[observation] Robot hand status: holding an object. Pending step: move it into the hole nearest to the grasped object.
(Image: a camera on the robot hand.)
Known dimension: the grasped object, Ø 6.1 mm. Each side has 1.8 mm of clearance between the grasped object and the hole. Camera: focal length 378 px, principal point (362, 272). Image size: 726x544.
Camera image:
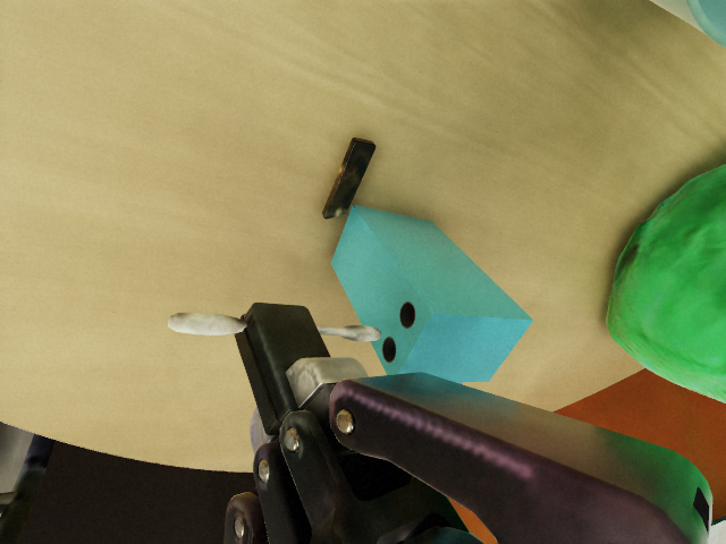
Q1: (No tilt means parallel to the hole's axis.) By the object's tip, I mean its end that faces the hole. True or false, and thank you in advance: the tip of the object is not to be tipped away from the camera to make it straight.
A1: True
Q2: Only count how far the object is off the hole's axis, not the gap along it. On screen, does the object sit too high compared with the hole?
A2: Yes
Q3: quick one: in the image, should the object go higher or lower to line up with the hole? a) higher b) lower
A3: b
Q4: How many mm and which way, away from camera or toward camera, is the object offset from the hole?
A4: 2.2 mm toward the camera.
